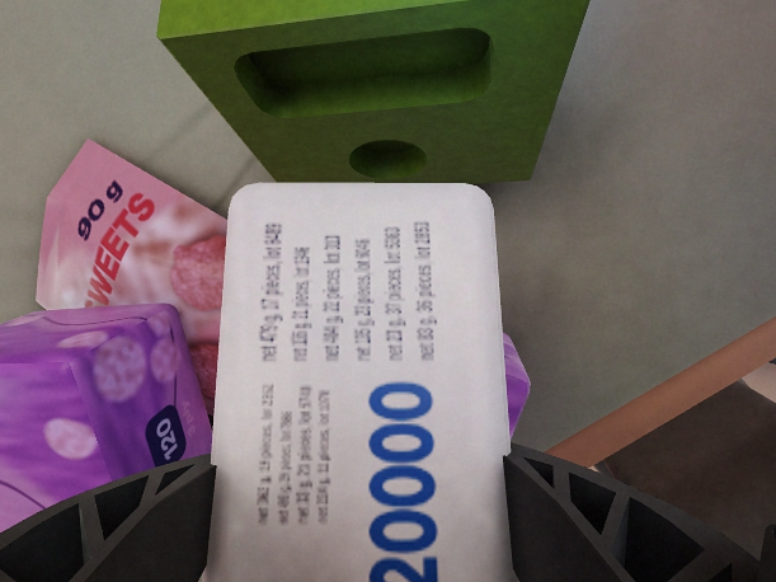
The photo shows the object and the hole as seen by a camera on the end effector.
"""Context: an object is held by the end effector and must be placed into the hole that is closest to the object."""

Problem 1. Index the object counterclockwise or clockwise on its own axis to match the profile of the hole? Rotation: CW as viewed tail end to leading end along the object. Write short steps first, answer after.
Across its leading end, its midline runs from (250, 194) to (473, 195)
Matched to the hole, that would run from (256, 203) to (476, 186)
So it's rolled about 11° clockwise
Final answer: Counterclockwise
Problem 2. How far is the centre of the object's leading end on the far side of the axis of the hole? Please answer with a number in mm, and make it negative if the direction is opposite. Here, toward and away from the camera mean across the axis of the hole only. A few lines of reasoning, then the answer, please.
Leading end at (362, 195), hole at (364, 79)
Gap along the axis ≈ 33.5 mm
Pushed straight in, it lands at (364, 87)
Its miss has a component of 8.8 px away from the camera
Scale that way ≈ 2.31 px/mm
Offset = 8.8 / 2.31 = 3.8 mm
Final answer: 3.8
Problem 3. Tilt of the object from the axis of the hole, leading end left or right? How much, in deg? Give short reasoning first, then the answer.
Leading end at (362, 195)
50 mm back along its center line: (362, 381)
If it were straight, that would be at (359, 381)
The difference has a component of 3.3 px right
At about 4.04 px/mm, that's 3.3 / 4.04 = 0.8 mm
Its tail end leans asin(0.8 / 50) = 1° that way, so its leading end points left
Final answer: Left, 1°
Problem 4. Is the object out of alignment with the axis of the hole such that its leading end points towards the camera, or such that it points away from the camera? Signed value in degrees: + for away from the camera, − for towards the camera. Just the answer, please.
0
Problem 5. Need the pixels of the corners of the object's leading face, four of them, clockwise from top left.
(240, 177), (482, 178), (465, 209), (258, 209)
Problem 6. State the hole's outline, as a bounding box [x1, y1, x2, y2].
[237, 28, 493, 117]
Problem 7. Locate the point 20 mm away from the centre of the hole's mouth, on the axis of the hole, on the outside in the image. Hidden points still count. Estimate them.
(363, 143)
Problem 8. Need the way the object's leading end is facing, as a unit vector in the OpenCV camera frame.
[-0.01, -0.97, 0.23]
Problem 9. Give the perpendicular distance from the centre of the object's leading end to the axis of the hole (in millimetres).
3.8 mm
